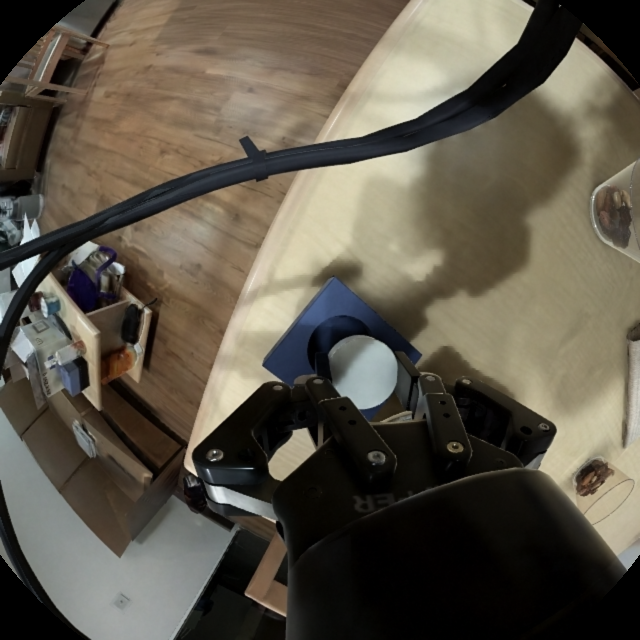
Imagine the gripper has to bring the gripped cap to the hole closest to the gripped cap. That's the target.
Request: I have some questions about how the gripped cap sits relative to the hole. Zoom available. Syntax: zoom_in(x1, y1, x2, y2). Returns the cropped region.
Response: zoom_in(250, 300, 420, 470)
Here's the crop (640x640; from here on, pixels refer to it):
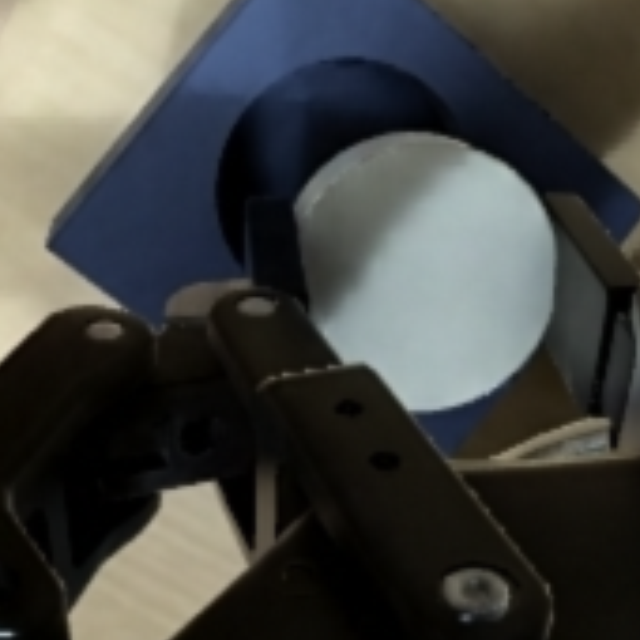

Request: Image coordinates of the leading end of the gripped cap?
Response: (408, 260)

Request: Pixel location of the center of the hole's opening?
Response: (347, 189)

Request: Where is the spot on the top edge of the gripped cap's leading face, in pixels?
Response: (410, 131)

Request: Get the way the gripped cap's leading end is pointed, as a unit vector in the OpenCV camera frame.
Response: [-0.03, -0.02, 1.00]

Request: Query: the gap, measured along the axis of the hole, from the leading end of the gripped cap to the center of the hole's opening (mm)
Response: 4.4 mm

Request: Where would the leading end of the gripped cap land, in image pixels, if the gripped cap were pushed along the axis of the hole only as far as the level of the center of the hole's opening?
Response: (401, 253)

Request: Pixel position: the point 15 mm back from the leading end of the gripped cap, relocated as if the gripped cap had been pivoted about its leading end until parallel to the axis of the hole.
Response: (435, 282)

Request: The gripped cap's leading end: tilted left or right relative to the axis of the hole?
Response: Right

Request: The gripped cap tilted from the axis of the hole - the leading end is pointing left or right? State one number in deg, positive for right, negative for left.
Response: 6

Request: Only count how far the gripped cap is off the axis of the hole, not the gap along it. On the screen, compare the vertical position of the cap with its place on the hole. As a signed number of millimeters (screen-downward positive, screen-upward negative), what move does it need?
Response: -11.8 mm

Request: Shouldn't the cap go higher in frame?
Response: Yes
